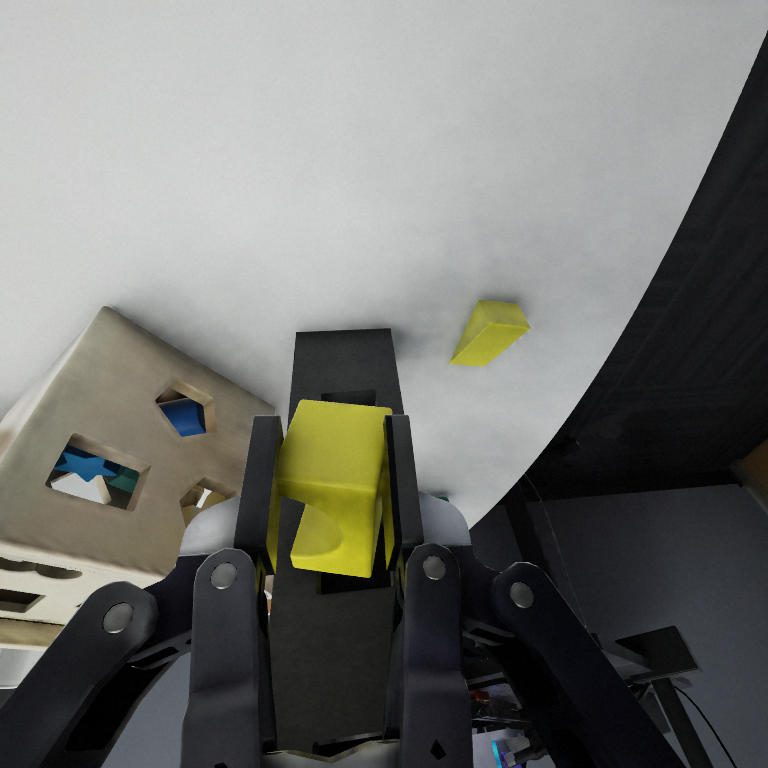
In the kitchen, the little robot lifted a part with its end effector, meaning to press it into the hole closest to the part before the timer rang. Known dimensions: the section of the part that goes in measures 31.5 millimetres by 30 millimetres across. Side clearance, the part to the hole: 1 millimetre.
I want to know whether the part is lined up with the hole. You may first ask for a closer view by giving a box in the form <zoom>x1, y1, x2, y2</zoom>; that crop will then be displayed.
<zoom>200, 400, 450, 650</zoom>
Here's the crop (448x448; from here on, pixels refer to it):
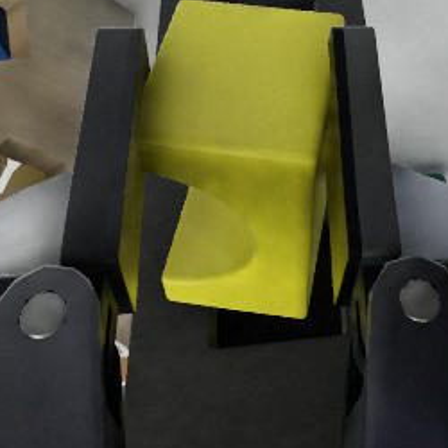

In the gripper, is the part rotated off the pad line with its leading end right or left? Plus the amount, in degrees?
Right, 4°

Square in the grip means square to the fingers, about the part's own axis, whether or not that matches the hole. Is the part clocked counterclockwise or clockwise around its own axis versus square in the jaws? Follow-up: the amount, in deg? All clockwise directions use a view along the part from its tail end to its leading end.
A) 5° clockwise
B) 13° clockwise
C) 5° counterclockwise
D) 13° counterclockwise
B

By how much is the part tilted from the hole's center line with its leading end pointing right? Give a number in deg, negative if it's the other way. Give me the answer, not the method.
-1

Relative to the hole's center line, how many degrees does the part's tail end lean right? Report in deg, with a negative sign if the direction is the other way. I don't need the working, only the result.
1

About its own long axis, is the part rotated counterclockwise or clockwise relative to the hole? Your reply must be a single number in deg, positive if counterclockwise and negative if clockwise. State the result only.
-13

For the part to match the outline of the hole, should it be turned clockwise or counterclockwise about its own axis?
Counterclockwise

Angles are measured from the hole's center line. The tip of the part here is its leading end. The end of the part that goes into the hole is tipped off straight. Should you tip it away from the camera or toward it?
away

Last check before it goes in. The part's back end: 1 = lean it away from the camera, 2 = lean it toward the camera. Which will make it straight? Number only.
2
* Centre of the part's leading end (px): (252,240)
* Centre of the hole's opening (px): (277,268)
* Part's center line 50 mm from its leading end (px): (241,107)
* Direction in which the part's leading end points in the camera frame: [-0.03, 0.71, 0.70]
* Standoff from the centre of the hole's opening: 19.0 mm
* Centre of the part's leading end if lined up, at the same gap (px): (274,234)
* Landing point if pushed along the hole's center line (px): (257,274)
